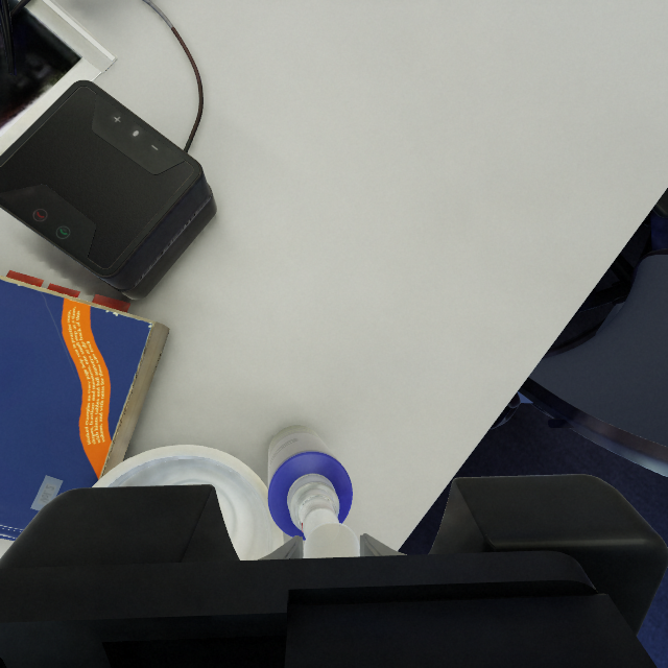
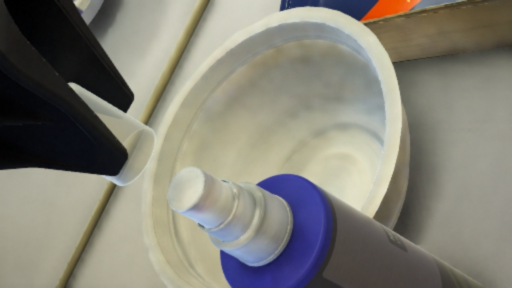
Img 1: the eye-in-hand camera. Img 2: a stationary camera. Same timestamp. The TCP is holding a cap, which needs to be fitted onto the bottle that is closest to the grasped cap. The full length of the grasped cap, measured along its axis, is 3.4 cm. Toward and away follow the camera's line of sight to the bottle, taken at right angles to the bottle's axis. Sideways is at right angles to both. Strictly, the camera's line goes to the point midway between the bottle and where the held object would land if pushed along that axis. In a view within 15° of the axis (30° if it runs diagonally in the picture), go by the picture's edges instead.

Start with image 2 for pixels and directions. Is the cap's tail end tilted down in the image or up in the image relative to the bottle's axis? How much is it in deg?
up, 1.6 deg
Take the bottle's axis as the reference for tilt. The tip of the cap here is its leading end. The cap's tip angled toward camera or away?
toward
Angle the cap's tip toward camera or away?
away
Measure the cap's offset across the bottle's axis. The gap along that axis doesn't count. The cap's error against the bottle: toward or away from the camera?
Toward
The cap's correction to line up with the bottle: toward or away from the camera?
Away
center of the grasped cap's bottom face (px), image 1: x=331, y=549
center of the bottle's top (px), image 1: x=321, y=527
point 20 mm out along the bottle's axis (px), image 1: x=327, y=545
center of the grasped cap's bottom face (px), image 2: x=134, y=156
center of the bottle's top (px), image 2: x=184, y=188
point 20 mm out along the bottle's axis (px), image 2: x=146, y=167
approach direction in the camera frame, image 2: [0.61, 0.37, 0.70]
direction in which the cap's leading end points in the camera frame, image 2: [0.71, 0.45, 0.55]
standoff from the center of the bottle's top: 28.9 mm
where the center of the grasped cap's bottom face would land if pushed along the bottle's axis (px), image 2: x=189, y=186
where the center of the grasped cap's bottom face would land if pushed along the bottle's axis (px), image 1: x=322, y=523
